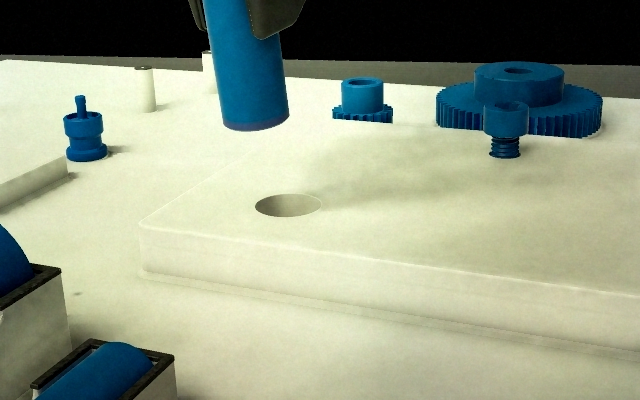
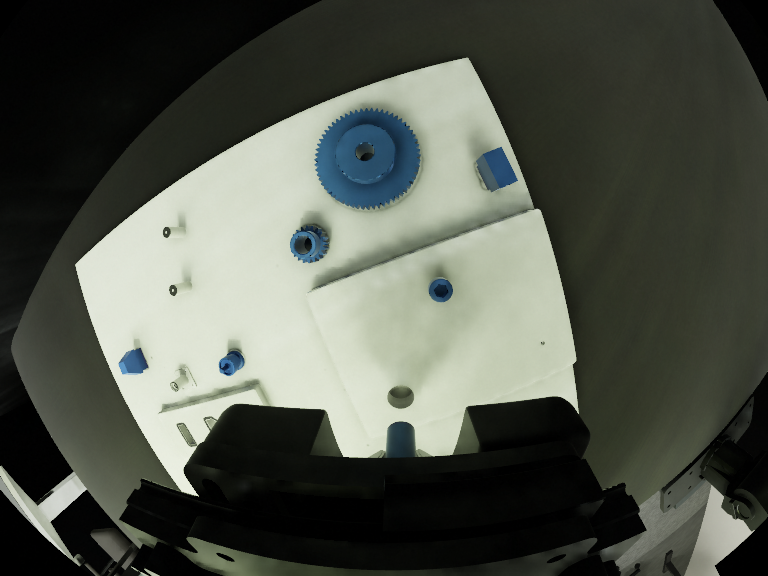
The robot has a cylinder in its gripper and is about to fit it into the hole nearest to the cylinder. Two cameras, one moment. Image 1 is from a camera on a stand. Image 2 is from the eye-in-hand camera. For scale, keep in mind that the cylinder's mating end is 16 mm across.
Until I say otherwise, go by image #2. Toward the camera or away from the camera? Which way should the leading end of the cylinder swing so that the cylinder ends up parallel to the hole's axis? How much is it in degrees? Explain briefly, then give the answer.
Leading end at (400, 431)
20 mm back along its center line: (400, 455)
If it were straight, that would be at (401, 452)
The difference has a component of 3.3 px away from the camera
At about 1.45 px/mm, that's 3.3 / 1.45 = 2.3 mm
Its rear end leans asin(2.3 / 20) = 7° that way, so its leading end points toward the camera
So: Away, 7 degrees
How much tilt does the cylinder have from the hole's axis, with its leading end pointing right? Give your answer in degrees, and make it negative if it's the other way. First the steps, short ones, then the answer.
Leading end at (400, 431)
20 mm back along its center line: (400, 455)
If it were straight, that would be at (401, 452)
The difference has a component of 0.3 px left
At about 1.94 px/mm, that's 0.3 / 1.94 = 0.2 mm
Its rear end leans asin(0.2 / 20) = 1° that way, so its leading end points right
So: 1
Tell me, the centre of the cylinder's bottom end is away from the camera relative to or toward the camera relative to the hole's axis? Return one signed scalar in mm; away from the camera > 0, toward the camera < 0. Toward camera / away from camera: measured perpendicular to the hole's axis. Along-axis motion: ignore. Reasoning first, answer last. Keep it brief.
Image #2: leading end at (400, 431), hole at (400, 397)
Image #1: leading end at (256, 120), hole at (288, 204)
Let g be the gap along the axis, d the offset away from image #2's camera, and s the offset to the right in image #2
s ≈ -0.1 mm
In image #2 it looks 19.9 mm out along the axis: 0.48 g + 0.88 d = 19.9
In image #1 it looks 20.4 mm out along the axis: 0.94 g - 0.25 d - 0.25 s = 20.4
Solving: g = 24.2 mm, d = 9.4 mm
So: 9.4
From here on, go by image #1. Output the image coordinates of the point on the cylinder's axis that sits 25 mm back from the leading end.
(241, 16)
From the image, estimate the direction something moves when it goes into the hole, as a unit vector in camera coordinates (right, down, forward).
[0.03, 0.94, 0.35]
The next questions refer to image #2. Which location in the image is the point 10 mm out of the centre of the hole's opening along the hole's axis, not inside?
(400, 405)
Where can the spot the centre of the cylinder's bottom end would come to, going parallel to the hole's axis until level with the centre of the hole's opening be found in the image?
(400, 410)
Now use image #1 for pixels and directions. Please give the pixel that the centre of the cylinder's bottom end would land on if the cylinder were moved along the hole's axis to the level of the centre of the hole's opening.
(261, 215)
